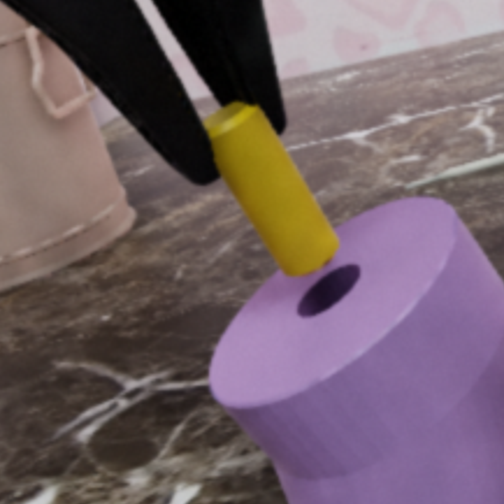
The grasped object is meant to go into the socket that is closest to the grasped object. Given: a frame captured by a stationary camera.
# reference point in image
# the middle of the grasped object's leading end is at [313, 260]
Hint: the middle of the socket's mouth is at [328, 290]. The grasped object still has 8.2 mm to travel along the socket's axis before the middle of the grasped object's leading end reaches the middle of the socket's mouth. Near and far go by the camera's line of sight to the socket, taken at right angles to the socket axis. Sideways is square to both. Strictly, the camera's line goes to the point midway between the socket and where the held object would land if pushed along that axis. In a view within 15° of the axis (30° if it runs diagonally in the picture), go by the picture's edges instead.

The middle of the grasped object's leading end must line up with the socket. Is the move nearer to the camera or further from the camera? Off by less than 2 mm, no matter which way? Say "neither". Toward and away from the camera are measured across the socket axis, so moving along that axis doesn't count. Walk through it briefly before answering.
Leading end at [313, 260], socket at [328, 290]
Gap along the axis ≈ 8.2 mm
Pushed straight in, it lands at [339, 292]
Its miss has a component of 8.1 px nearer to the camera
Scale that way ≈ 2.0 px/mm
Offset = 8.1 / 2.0 = 4.0 mm
Answer: Further

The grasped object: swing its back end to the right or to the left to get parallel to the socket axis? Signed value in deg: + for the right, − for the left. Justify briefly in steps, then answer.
Leading end at [313, 260]
30 mm back along its center line: [229, 124]
If it were straight, that would be at [213, 131]
The difference has a component of 17.3 px to the right
At about 5.89 px/mm, that's 17.3 / 5.89 = 2.9 mm
Its back end leans asin(2.9 / 30) = 6° that way, so its leading end points to the left
Answer: -6

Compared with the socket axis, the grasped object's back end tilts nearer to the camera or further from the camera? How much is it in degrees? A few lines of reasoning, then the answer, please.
If it were straight, the grasped object would be seen about 70° from end-on
It's seen about 65° from end-on
Its back end leans 70 - 65 = 5° nearer to the camera, so its leading end points further from the camera
Answer: Nearer, 5 deg
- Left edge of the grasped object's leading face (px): [286, 278]
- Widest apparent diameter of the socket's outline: 78 px
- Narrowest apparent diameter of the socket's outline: 29 px
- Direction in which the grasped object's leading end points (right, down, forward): [0.42, 0.80, 0.42]
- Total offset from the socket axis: 4.2 mm
